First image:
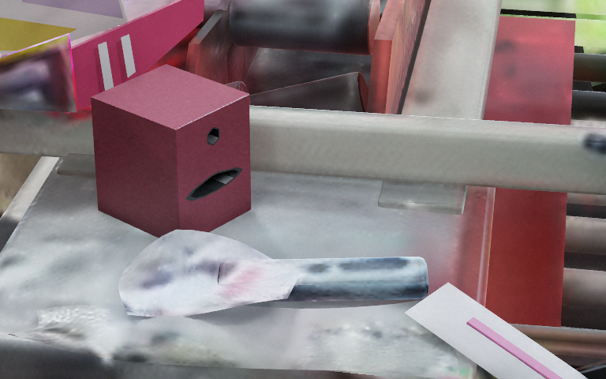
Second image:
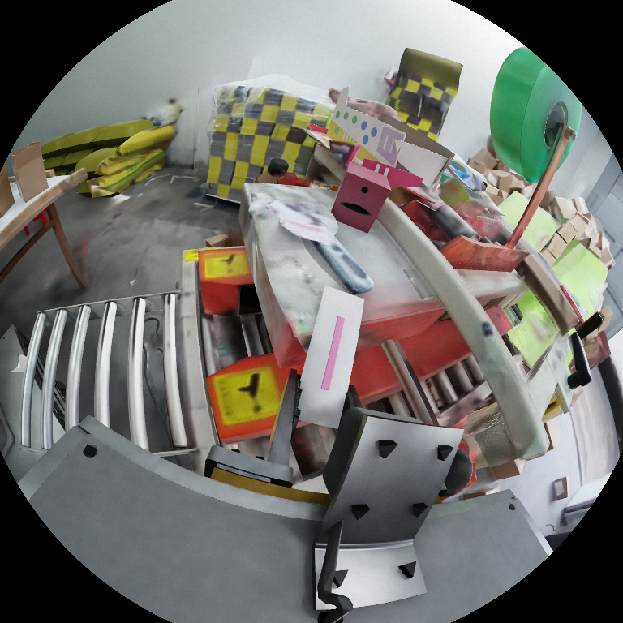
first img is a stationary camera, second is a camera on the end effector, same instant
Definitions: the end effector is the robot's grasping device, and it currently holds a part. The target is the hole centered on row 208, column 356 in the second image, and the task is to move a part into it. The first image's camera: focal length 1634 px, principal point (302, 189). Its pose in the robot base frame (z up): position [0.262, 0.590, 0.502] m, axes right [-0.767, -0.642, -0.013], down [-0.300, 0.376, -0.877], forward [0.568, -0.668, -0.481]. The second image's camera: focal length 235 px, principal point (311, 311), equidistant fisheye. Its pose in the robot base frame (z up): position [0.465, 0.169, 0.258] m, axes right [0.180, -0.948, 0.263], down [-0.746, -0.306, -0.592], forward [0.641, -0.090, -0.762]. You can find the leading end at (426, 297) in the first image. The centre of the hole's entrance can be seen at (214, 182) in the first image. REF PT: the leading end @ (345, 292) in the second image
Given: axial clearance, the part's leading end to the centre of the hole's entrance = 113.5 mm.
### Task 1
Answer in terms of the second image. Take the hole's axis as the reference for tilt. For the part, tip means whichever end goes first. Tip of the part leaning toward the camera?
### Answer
Yes

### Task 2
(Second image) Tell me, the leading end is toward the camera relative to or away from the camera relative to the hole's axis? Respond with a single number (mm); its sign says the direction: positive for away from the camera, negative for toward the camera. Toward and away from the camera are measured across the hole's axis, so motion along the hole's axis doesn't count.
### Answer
14.4

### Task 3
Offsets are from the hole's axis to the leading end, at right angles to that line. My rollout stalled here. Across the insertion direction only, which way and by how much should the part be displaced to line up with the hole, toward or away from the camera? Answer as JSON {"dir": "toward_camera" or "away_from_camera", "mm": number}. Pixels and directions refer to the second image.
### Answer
{"dir": "toward_camera", "mm": 14.4}

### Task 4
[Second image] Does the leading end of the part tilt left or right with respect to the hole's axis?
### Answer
right

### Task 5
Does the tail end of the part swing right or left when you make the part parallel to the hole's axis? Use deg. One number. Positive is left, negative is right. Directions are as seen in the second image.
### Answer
-4
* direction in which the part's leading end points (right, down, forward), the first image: [-0.74, -0.51, 0.43]
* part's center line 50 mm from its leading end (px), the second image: (330, 360)
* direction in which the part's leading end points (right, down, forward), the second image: [0.24, -0.87, 0.43]
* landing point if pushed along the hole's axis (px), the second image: (352, 219)
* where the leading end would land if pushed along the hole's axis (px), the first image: (218, 210)

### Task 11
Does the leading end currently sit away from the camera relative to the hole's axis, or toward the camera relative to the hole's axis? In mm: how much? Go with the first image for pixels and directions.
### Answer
away, 10.2 mm
